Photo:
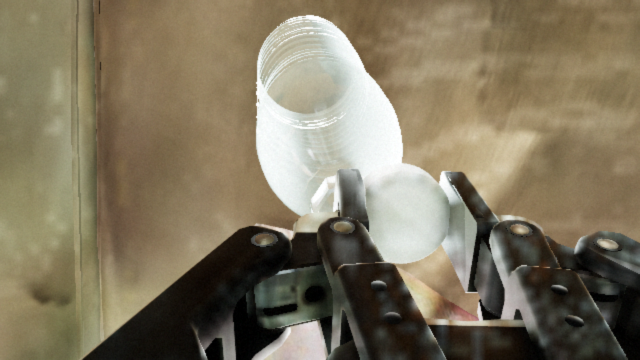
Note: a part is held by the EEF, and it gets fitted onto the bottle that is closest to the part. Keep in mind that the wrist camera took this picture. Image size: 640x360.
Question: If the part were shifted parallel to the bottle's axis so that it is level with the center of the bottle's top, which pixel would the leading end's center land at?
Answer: (392, 198)
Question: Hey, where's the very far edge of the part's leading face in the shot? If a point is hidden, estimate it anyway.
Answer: (410, 247)
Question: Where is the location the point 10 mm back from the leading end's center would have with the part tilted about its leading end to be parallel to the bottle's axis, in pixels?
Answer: (404, 224)
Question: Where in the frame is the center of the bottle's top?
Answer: (349, 215)
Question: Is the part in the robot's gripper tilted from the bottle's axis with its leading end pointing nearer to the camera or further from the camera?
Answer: Further
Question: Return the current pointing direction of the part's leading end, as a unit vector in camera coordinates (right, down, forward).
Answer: [-0.03, -0.26, 0.97]
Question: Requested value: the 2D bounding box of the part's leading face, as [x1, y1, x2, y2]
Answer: [351, 162, 442, 250]
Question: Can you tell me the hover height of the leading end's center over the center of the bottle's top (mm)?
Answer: 6.1 mm
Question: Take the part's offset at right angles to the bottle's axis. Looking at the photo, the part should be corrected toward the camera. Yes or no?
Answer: No
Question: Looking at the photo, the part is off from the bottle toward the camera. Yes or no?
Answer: Yes
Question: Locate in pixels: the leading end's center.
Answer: (396, 207)
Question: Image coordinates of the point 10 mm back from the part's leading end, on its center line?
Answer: (402, 217)
